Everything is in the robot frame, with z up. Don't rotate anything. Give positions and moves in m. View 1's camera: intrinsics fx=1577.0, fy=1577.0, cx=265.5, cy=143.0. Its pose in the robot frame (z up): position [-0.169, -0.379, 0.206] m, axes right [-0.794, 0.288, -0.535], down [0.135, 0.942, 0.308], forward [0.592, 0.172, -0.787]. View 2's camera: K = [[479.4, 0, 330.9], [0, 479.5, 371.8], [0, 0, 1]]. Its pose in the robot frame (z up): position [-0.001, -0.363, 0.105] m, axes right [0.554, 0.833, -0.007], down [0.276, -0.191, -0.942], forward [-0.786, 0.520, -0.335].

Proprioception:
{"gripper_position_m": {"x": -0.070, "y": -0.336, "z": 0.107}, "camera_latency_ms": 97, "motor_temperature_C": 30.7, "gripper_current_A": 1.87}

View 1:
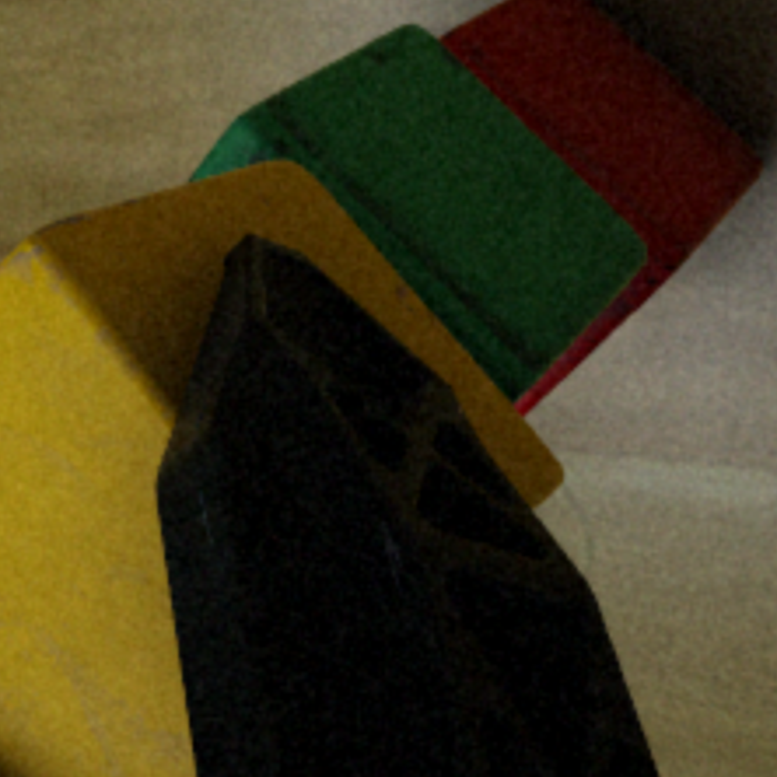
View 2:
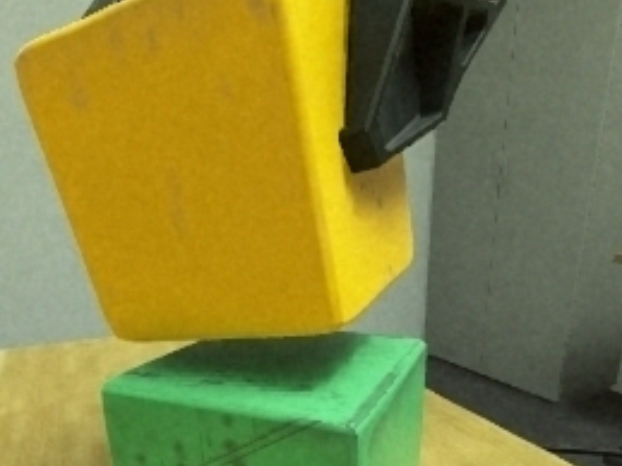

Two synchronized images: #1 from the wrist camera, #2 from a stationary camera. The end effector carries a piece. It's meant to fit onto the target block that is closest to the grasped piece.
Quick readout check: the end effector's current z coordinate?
0.107
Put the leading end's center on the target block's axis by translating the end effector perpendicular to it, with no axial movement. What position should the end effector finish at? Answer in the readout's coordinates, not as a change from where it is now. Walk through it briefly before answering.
Now at {"x": -0.070, "y": -0.336, "z": 0.107}
Move by {"x": 0.008, "y": -0.004, "z": 0.000}
x: -0.070 + 0.008 = -0.062
y: -0.336 - 0.004 = -0.340
z: 0.107 + 0.000 = 0.107
=> {"x": -0.062, "y": -0.340, "z": 0.107}
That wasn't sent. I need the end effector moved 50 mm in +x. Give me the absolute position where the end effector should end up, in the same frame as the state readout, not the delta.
{"x": -0.020, "y": -0.336, "z": 0.107}
